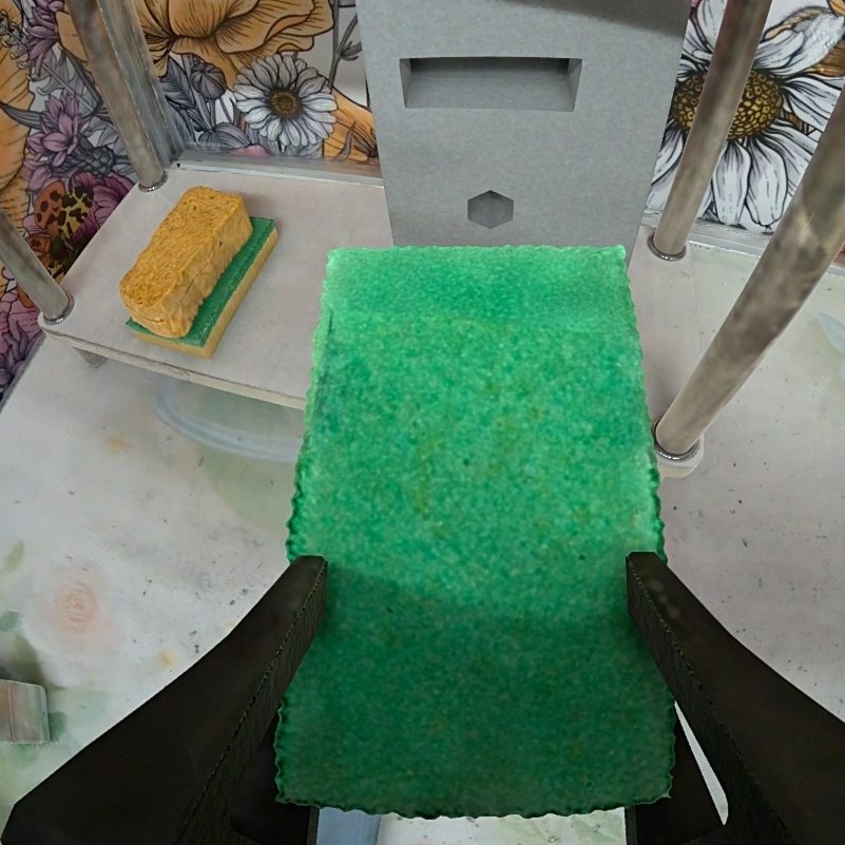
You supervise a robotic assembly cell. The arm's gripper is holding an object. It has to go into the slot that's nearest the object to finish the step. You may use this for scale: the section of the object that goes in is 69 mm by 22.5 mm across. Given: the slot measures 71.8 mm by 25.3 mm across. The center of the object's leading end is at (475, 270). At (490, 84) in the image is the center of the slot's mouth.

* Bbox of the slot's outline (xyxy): [398, 58, 582, 112]
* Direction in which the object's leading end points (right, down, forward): [0.02, -0.85, 0.53]
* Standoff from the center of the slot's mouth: 108 mm
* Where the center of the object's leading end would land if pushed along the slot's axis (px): (479, 65)
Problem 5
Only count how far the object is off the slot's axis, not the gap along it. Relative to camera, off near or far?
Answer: Near
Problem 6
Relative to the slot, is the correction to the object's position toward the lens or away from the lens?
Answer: Away from the lens
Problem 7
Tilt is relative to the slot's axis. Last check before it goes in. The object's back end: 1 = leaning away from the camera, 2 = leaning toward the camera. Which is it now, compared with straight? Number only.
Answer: 1
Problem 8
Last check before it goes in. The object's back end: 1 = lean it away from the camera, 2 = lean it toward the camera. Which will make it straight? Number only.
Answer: 2
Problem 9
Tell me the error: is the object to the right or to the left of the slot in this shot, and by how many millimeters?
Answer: To the left, 5 millimeters
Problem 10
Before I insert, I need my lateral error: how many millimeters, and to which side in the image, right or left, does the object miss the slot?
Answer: 5 mm, left
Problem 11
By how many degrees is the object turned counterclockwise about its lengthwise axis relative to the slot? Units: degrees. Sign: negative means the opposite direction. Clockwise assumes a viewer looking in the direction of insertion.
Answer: -0.1
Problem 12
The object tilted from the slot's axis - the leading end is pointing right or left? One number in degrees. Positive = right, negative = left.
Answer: -1.0
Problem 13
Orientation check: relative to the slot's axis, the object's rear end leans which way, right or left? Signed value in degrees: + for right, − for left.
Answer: 1.0
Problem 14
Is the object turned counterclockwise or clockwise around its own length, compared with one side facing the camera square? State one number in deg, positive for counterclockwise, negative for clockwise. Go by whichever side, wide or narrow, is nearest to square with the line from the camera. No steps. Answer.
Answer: 0.5
